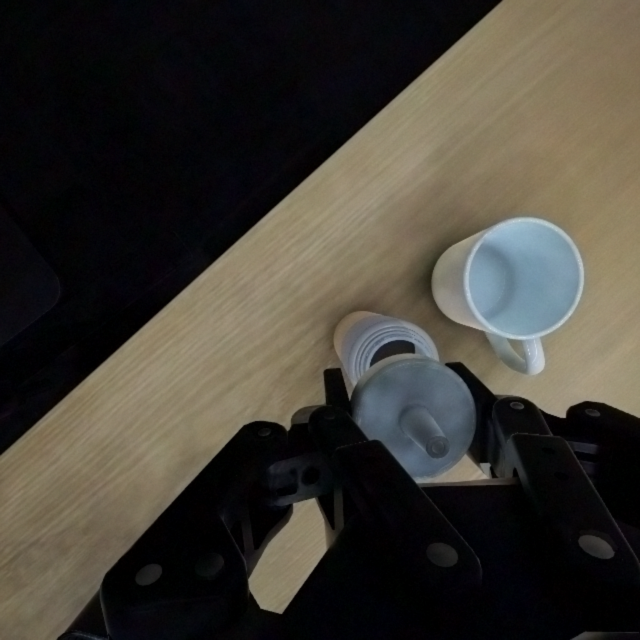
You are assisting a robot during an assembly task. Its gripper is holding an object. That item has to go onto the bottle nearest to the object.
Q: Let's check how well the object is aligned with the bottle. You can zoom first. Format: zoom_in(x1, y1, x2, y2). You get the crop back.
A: zoom_in(290, 300, 540, 550)
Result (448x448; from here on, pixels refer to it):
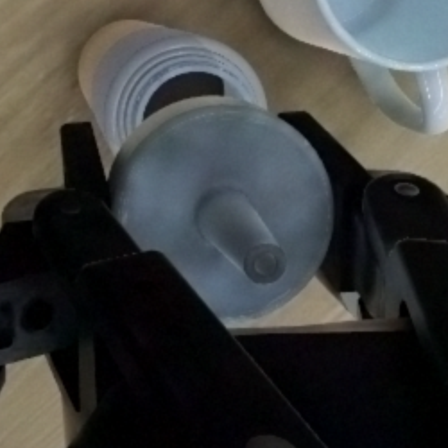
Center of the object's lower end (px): (210, 200)
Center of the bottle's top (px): (196, 125)
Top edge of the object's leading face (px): (211, 94)
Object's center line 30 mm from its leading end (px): (258, 254)
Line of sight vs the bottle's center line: 16°
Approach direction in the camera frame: [-0.03, -0.06, 1.00]
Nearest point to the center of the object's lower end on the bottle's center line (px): (271, 186)
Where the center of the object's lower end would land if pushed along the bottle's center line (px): (154, 134)
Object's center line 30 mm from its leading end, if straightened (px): (257, 254)
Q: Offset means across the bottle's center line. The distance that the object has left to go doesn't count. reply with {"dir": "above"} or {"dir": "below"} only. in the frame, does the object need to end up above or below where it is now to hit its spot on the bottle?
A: {"dir": "above"}
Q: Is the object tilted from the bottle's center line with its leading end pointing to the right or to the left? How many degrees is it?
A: 0°
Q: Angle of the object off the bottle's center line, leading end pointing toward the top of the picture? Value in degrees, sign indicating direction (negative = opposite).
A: 0
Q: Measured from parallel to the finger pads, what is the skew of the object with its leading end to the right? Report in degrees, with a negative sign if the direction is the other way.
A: 0
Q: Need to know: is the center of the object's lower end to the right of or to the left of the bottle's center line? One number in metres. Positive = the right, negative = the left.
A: -0.0116
